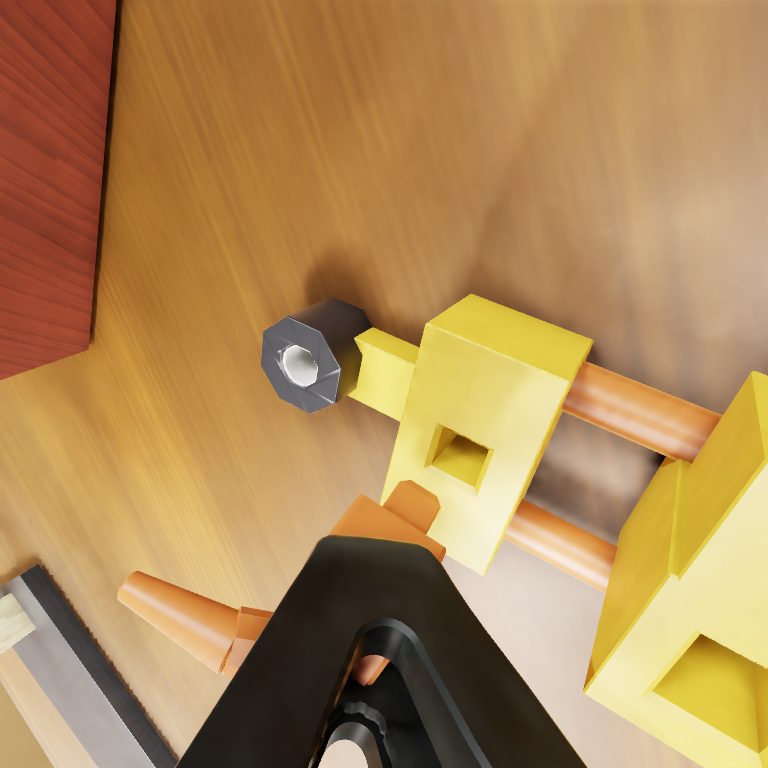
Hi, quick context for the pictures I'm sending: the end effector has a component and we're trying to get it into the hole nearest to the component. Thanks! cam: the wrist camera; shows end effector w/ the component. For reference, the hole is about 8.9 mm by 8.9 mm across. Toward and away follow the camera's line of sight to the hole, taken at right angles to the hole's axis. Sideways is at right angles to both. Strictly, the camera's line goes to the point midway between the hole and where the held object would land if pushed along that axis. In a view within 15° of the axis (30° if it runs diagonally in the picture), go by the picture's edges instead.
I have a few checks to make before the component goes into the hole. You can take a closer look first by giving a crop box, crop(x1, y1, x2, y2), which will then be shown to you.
crop(350, 400, 540, 590)
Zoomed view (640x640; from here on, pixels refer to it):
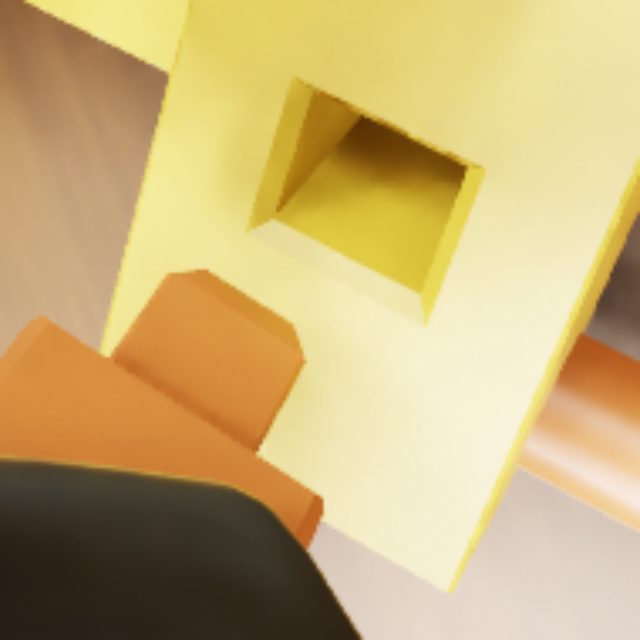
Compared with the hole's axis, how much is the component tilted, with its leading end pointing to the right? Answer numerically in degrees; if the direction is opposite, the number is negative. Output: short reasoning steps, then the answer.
Leading end at (229, 329)
10 mm back along its center line: (153, 453)
If it were straight, that would be at (136, 445)
The difference has a component of 18.9 px to the right
At about 21.64 px/mm, that's 18.9 / 21.64 = 0.9 mm
Its back end leans asin(0.9 / 10) = 5° that way, so its leading end points to the left
=> -5
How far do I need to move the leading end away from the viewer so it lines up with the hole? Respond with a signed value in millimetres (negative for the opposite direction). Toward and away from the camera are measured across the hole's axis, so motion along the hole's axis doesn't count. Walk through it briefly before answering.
Leading end at (229, 329), hole at (359, 202)
Gap along the axis ≈ 6.1 mm
Pushed straight in, it lands at (279, 268)
Its miss has a component of 101.8 px away from the viewer
Scale that way ≈ 14.42 px/mm
Offset = 101.8 / 14.42 = 7.1 mm
=> -7.1
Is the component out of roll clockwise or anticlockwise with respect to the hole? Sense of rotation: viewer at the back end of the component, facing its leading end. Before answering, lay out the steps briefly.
Across its leading end, its midline runs from (173, 294) to (286, 365)
Matched to the hole, that would run from (170, 302) to (290, 358)
So it's rolled about 10° clockwise
=> clockwise
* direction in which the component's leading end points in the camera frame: [0.41, -0.41, 0.82]
